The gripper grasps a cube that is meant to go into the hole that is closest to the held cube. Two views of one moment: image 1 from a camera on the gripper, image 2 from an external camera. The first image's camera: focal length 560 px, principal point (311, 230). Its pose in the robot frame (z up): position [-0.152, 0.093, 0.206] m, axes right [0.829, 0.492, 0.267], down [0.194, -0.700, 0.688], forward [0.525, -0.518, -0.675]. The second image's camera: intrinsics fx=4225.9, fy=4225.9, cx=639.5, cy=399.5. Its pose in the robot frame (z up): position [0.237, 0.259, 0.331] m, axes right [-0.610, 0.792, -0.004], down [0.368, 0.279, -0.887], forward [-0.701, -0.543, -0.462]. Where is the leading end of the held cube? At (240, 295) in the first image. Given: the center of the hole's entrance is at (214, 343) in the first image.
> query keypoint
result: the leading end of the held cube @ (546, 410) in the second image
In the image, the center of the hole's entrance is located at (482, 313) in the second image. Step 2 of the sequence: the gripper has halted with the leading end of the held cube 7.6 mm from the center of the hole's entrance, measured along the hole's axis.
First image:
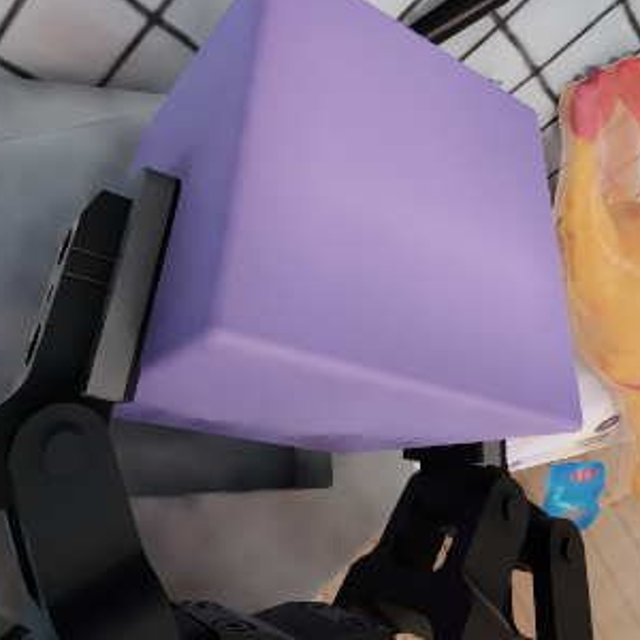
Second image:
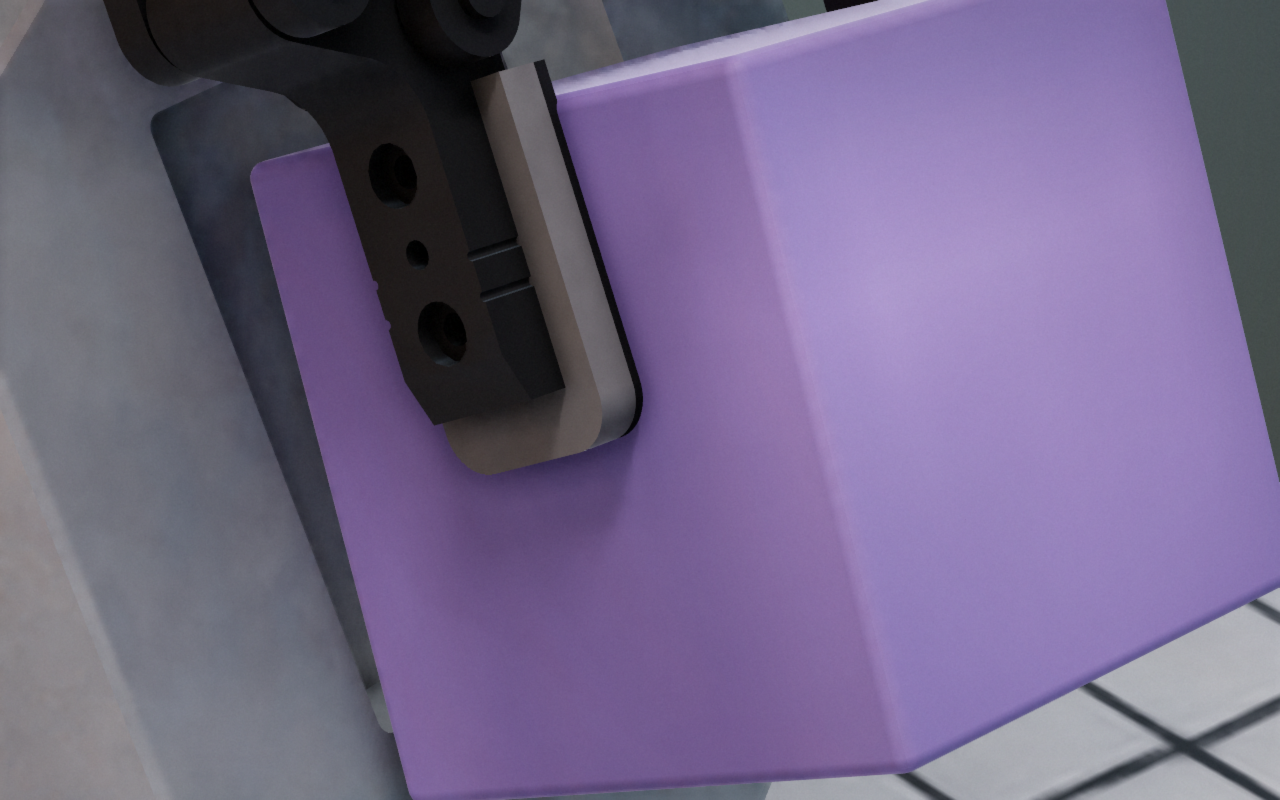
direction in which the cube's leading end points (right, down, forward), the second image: [-0.72, 0.11, 0.68]

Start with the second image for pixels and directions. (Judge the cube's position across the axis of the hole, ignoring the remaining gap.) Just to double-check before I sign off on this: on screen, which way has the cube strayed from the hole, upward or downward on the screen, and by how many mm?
Downward, 12.0 mm

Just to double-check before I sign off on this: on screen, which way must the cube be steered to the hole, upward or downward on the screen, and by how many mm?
Upward, 12.0 mm

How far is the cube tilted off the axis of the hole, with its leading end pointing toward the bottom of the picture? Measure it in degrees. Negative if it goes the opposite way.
-1
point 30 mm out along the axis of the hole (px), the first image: (272, 317)
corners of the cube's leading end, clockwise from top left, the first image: (139, 135), (352, 222), (341, 455), (64, 410)
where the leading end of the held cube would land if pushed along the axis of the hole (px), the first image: (227, 302)
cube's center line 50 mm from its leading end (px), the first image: (357, 226)

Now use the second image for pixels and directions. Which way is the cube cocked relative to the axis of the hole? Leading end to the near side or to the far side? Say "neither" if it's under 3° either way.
neither
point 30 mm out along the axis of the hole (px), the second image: (674, 275)
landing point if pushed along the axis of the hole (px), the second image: (499, 418)
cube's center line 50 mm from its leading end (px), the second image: (887, 358)

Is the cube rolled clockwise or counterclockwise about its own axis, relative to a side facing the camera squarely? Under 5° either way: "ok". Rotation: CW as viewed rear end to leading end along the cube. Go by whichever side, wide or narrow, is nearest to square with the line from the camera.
counterclockwise
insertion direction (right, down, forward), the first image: [-0.56, 0.34, 0.75]

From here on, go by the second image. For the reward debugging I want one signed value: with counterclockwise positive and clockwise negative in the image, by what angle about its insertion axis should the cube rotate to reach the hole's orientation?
8°

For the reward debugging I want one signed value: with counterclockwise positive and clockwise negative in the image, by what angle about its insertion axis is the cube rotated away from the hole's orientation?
-8°

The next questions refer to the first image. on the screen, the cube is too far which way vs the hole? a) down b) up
b

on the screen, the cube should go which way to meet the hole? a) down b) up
a

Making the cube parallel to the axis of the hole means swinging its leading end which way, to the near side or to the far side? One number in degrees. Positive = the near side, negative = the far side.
0

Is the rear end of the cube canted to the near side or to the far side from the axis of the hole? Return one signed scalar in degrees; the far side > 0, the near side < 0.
0
